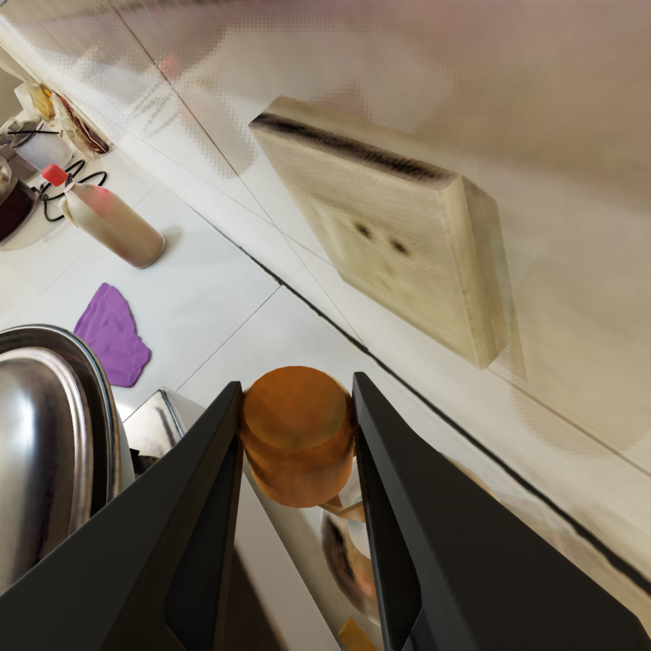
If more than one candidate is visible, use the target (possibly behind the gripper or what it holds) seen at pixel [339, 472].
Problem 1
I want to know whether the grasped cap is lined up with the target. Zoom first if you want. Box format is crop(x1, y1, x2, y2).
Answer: crop(150, 330, 430, 610)
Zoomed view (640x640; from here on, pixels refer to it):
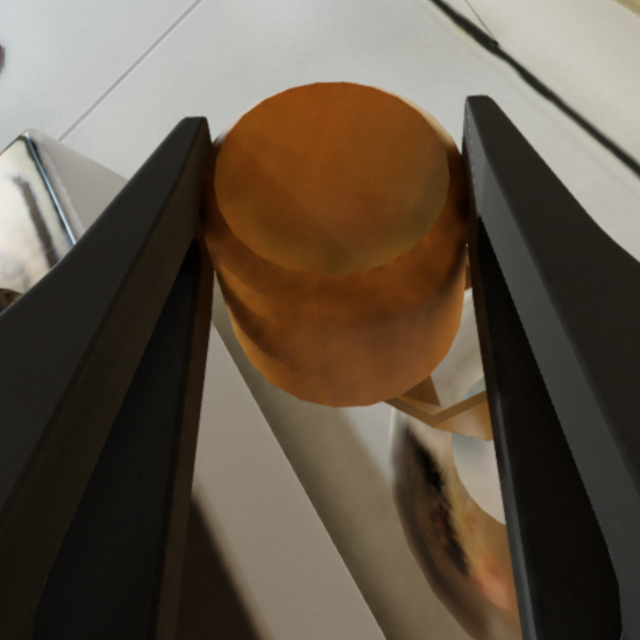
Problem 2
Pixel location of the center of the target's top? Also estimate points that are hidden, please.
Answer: (433, 325)
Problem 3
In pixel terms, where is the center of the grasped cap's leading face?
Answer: (347, 288)
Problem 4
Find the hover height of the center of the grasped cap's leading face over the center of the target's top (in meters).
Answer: 0.020
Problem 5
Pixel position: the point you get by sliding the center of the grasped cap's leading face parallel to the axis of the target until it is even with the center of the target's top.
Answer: (403, 314)
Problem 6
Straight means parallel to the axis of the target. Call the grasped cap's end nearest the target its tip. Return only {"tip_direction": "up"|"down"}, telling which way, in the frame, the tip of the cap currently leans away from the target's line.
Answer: {"tip_direction": "down"}
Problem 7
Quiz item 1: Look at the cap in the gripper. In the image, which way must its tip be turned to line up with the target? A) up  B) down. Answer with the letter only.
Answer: A
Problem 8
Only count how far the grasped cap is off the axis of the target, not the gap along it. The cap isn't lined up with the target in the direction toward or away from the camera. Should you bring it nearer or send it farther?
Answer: Nearer
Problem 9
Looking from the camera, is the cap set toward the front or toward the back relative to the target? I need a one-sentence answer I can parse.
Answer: It is set toward the back.
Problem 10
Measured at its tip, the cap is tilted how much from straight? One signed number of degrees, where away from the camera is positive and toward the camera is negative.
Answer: +17°
